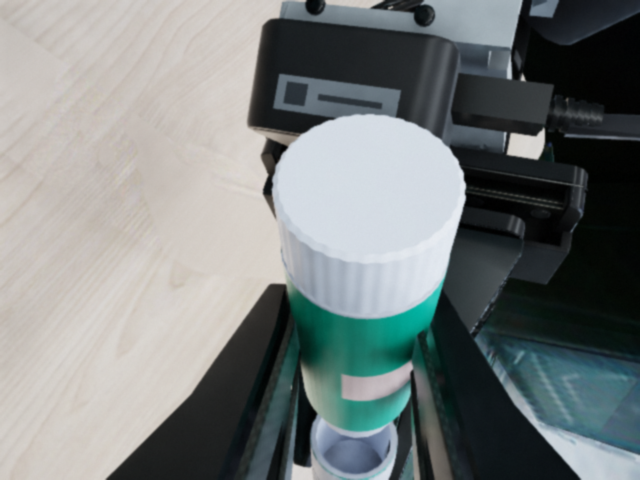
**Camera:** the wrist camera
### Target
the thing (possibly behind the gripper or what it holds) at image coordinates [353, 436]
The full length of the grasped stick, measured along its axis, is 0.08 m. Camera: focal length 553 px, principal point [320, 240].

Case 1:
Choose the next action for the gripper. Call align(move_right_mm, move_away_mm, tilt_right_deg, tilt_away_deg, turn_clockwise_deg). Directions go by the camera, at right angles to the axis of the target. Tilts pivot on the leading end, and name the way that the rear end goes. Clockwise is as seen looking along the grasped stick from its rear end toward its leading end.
align(-0.1, 2.8, 0, 9, 0)
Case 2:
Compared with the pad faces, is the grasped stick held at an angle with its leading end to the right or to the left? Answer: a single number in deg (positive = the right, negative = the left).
-1
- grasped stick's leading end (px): [356, 395]
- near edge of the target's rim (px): [351, 474]
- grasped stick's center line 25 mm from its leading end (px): [358, 354]
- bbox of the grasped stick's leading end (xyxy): [315, 356, 397, 437]
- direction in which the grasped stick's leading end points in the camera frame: [0.04, 0.56, 0.83]
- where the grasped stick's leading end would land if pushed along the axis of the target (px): [353, 445]
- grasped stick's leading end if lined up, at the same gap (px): [356, 384]
